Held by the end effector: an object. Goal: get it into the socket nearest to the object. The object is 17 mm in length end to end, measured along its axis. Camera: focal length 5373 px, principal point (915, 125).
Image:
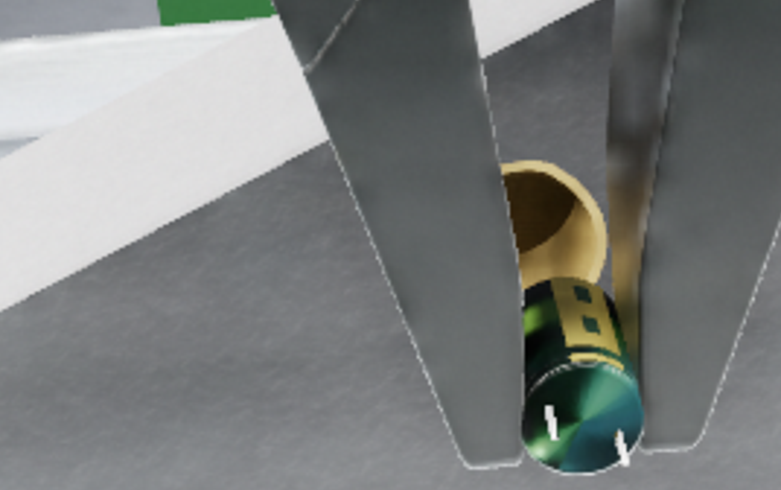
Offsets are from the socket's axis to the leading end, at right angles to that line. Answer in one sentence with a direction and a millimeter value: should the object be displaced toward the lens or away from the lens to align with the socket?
It should be displaced 4.3 mm away from the lens.
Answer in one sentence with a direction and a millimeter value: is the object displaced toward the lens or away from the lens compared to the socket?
It is displaced 4.3 mm toward the lens.
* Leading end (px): (559, 329)
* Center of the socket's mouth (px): (517, 245)
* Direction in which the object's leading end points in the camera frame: [-0.17, -0.41, 0.90]
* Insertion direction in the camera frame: [-0.18, -0.40, 0.90]
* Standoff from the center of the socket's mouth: 22.7 mm
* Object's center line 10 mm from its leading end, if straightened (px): (578, 397)
